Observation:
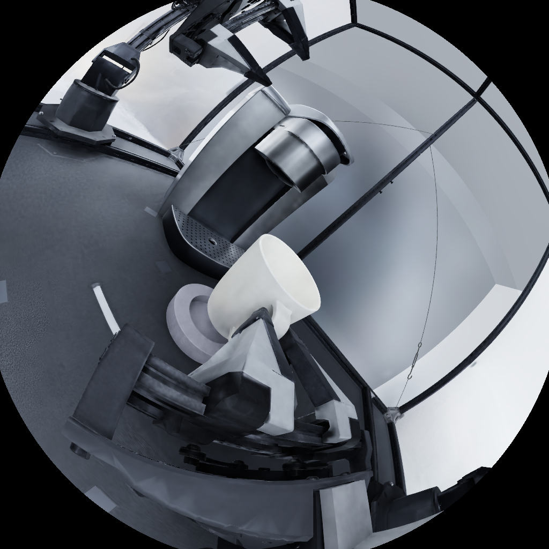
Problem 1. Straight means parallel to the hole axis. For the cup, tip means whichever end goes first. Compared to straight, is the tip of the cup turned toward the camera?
No
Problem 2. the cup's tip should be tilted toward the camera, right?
yes
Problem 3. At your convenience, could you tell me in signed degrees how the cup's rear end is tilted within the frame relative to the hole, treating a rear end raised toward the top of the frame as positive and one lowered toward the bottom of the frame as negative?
-4°
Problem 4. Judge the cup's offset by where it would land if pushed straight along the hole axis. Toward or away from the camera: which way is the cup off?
Toward the camera
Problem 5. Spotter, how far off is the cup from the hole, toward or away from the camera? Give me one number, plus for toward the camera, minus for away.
+18 mm
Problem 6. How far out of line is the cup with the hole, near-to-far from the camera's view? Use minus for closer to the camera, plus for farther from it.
-18 mm
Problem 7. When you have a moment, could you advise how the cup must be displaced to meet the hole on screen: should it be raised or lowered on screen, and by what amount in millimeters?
Raised, 11 mm
